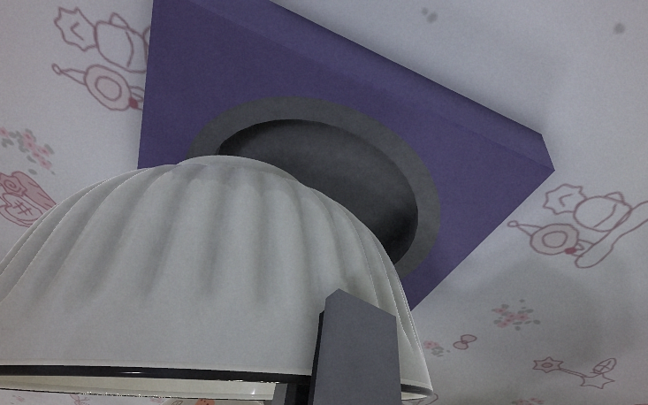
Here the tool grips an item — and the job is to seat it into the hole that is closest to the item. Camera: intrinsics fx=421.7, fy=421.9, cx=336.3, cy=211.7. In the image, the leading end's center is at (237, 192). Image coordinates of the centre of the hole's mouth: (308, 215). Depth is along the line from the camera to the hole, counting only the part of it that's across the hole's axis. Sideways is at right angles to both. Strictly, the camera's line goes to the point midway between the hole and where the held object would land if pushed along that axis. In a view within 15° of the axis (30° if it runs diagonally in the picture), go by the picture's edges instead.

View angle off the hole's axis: 44 degrees
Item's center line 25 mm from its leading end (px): (228, 263)
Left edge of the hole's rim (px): (204, 174)
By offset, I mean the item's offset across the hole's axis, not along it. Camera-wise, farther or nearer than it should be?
Nearer
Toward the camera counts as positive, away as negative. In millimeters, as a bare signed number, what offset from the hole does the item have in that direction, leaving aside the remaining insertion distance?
14.7
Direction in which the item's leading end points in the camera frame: [0.02, -0.90, 0.43]
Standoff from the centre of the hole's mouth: 17.4 mm
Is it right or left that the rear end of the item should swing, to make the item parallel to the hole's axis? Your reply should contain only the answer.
Left
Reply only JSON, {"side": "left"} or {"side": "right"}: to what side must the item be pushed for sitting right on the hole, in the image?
{"side": "right"}
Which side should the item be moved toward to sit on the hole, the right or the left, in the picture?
right
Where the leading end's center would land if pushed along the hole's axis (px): (253, 163)
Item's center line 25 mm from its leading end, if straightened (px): (210, 246)
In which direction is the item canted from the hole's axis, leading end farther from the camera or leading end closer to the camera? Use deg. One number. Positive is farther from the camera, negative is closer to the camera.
-18
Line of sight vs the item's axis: 63 degrees
